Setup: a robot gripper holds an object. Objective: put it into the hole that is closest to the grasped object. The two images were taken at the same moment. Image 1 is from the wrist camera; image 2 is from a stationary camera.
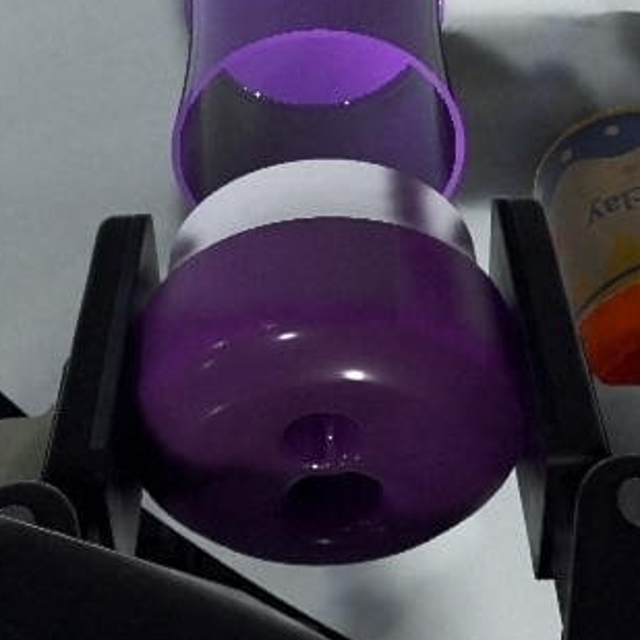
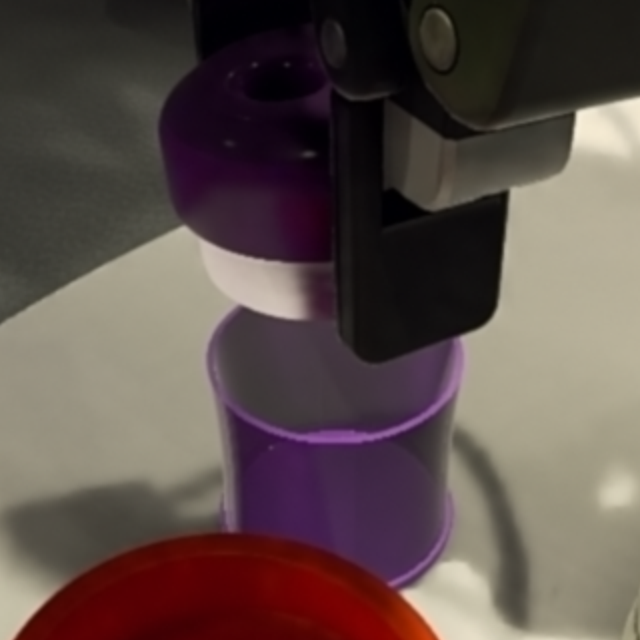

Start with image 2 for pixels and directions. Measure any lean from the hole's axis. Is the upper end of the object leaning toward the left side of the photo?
Yes

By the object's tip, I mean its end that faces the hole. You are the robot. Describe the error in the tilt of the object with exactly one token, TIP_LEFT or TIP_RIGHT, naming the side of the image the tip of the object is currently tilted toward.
TIP_RIGHT

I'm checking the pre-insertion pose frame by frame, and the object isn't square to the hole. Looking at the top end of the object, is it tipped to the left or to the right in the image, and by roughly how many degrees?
To the left, about 4°

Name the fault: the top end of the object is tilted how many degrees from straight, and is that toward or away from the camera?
2 degrees toward the camera

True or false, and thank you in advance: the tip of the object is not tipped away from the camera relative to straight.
False

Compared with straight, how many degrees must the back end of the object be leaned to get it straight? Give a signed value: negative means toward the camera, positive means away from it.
+2°
